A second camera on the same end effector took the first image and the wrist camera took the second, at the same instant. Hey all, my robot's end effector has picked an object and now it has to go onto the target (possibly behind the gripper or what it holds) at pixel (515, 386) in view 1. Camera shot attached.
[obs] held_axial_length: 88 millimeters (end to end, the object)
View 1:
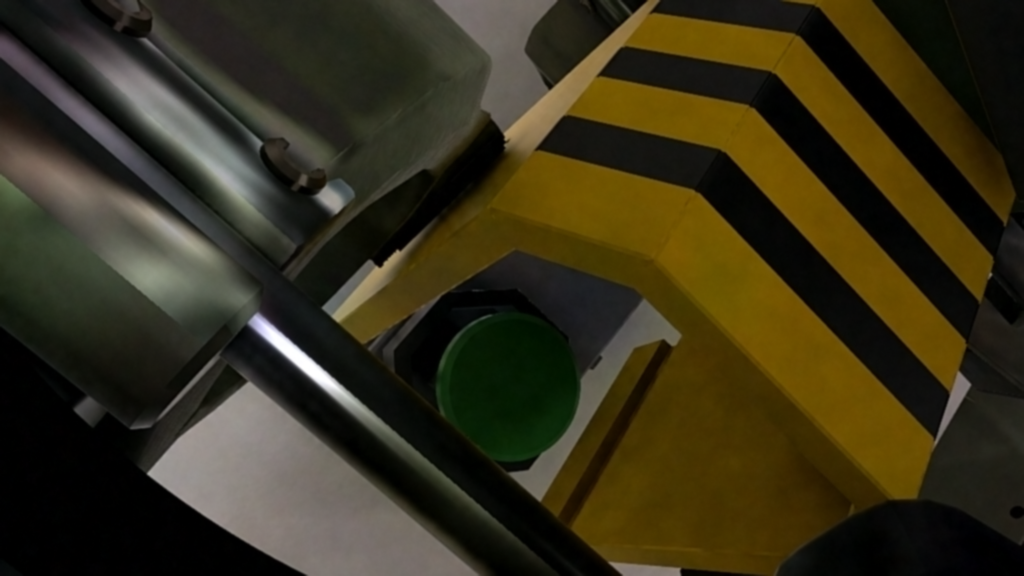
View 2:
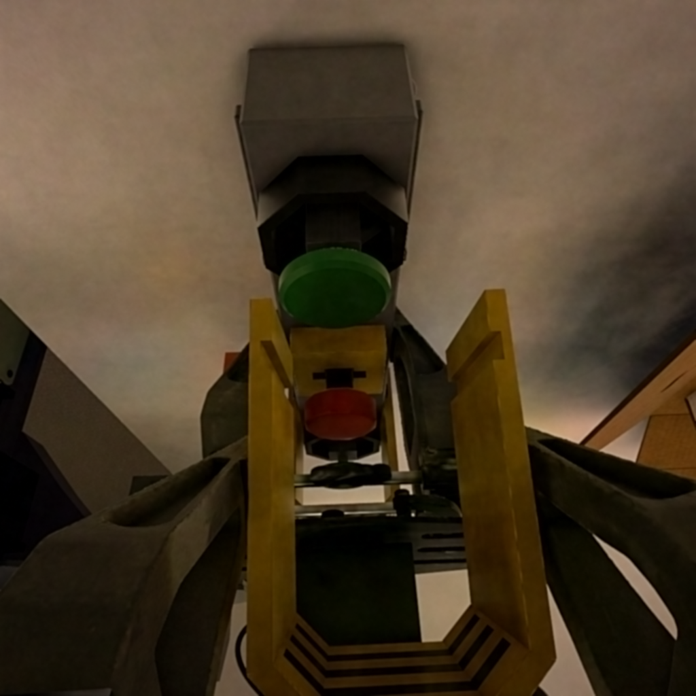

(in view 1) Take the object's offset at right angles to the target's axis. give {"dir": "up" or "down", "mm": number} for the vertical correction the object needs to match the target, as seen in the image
{"dir": "down", "mm": 5.3}
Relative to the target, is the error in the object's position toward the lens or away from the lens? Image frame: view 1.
Toward the lens
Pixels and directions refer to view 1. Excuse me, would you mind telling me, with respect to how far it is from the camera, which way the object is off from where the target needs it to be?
Too near the camera
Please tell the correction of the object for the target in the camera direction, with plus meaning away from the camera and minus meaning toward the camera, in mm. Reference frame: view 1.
+8.7 mm
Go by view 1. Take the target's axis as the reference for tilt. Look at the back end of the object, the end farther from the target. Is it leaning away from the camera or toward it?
Away
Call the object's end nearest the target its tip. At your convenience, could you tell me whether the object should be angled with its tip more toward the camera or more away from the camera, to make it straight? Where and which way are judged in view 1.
Away
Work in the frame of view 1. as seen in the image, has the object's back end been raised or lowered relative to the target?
it's been raised.
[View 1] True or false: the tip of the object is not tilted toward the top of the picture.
True
